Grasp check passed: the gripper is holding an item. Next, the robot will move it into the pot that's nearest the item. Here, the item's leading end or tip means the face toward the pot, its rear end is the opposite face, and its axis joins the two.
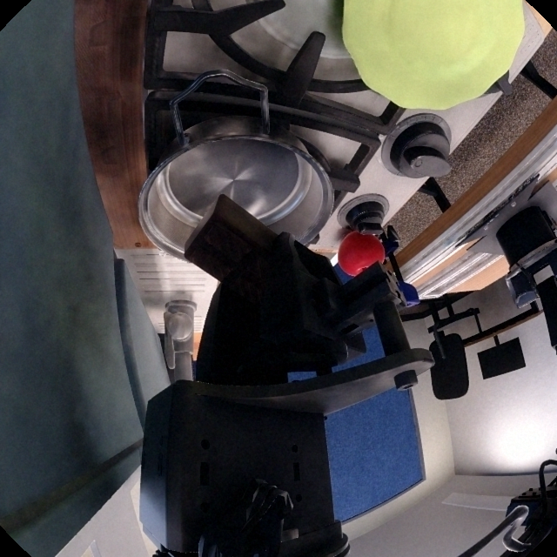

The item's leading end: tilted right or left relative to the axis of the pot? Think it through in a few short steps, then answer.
Leading end at (264, 264)
10 mm back along its center line: (260, 279)
If it were straight, that would be at (267, 285)
The difference has a component of 6.1 px left
At about 2.36 px/mm, that's 6.1 / 2.36 = 2.6 mm
Its rear end leans asin(2.6 / 10) = 15° that way, so its leading end points right
Answer: right
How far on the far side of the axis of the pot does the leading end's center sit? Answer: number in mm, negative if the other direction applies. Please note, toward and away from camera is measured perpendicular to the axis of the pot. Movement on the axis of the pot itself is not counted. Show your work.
Leading end at (264, 264), pot at (236, 220)
Gap along the axis ≈ 26.9 mm
Pushed straight in, it lands at (257, 218)
Its miss has a component of 0.8 px away from the camera
Scale that way ≈ 1.25 px/mm
Offset = 0.8 / 1.25 = 0.6 mm
Answer: 0.6
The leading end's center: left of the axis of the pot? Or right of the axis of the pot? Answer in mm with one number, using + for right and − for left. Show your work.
Leading end at (264, 264), pot at (236, 220)
Gap along the axis ≈ 26.9 mm
Pushed straight in, it lands at (257, 218)
Its miss has a component of 20.5 px right
Scale that way ≈ 2.0 px/mm
Offset = 20.5 / 2.0 = 10.2 mm
Answer: 10.2
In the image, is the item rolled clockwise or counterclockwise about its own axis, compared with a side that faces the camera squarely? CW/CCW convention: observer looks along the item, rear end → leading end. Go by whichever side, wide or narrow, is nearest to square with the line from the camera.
clockwise
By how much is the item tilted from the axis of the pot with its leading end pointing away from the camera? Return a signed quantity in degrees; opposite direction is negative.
24
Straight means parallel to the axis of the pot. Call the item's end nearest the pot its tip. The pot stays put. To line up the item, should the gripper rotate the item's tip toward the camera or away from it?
Rotate the tip 24° toward the camera.
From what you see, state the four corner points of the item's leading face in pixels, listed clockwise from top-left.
(222, 191), (342, 286), (294, 318), (184, 244)
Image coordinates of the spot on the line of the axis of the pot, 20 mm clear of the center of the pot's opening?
(239, 253)
